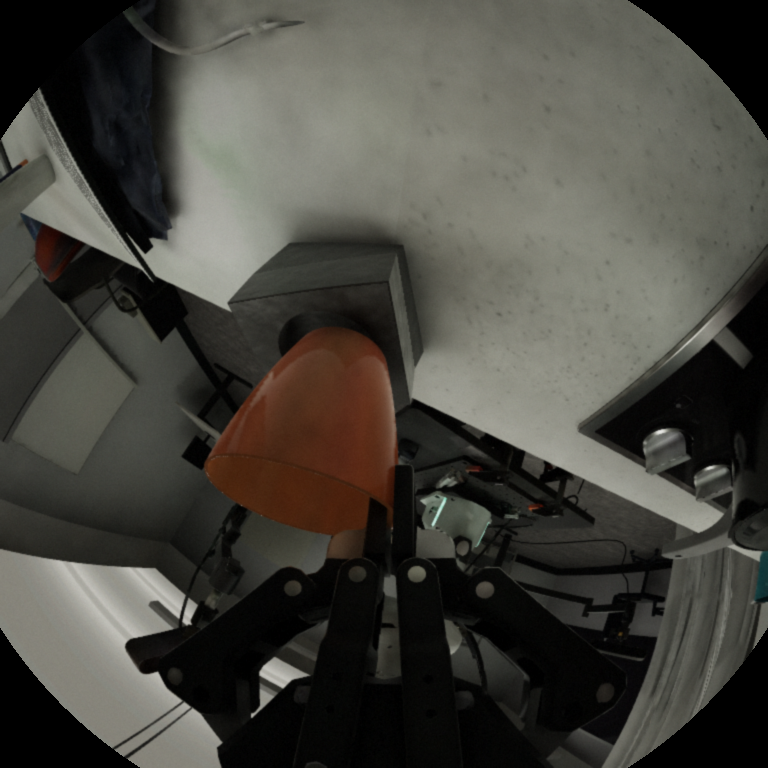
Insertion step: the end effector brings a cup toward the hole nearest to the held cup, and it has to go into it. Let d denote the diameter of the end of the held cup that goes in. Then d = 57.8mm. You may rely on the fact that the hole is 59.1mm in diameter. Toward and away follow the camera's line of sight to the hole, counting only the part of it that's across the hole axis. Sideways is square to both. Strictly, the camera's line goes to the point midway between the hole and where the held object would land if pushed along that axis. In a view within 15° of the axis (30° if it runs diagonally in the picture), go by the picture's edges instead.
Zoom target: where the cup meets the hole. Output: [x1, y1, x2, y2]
[140, 240, 460, 560]
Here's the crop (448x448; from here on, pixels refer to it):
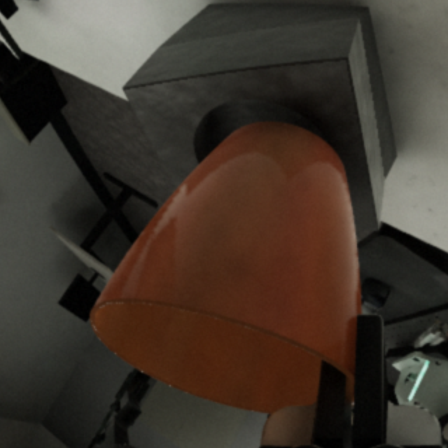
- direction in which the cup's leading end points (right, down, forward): [0.14, -0.73, 0.67]

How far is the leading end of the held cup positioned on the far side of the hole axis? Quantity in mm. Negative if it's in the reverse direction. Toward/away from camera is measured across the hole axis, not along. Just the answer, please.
-5.5

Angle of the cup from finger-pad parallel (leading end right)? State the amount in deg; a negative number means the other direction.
+6
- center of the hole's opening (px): [262, 161]
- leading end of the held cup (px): [281, 171]

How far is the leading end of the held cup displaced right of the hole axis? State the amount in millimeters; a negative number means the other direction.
+8.3

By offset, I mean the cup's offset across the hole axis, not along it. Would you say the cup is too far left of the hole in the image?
No

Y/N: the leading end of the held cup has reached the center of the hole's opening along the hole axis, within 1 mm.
no
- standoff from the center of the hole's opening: 6.9 mm
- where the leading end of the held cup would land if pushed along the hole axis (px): [286, 159]
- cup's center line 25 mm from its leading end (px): [265, 222]
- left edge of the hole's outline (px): [194, 136]
